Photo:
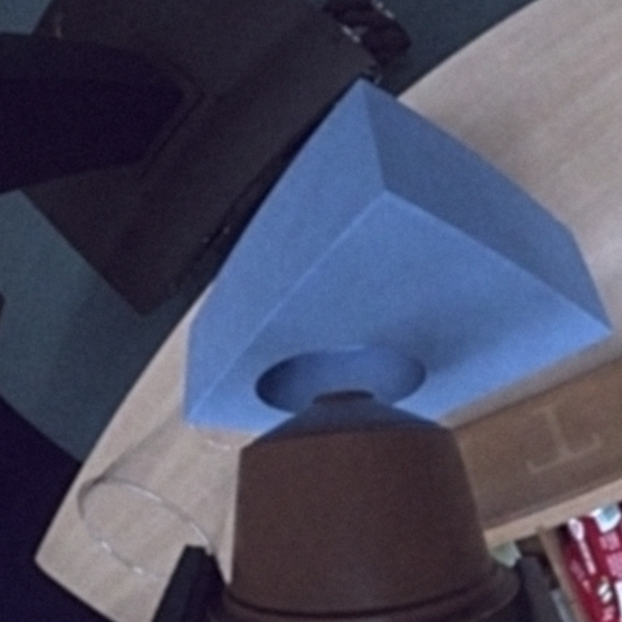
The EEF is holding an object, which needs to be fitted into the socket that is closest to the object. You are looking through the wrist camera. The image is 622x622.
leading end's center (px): (343, 396)
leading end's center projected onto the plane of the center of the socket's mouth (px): (336, 326)
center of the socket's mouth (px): (341, 387)
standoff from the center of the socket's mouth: 14.5 mm
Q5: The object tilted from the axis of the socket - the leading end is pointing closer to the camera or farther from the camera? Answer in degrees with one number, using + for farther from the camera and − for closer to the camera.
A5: -11
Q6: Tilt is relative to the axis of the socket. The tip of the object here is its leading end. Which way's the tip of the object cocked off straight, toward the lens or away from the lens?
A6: Toward
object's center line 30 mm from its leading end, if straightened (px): (361, 567)
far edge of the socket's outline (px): (343, 415)
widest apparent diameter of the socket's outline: 172 px
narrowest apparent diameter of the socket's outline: 68 px
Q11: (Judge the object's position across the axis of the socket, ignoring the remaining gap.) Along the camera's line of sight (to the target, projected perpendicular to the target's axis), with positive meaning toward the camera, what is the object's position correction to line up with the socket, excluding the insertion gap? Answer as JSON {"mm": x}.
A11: {"mm": -30.8}
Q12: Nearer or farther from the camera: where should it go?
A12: farther
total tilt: 11 deg
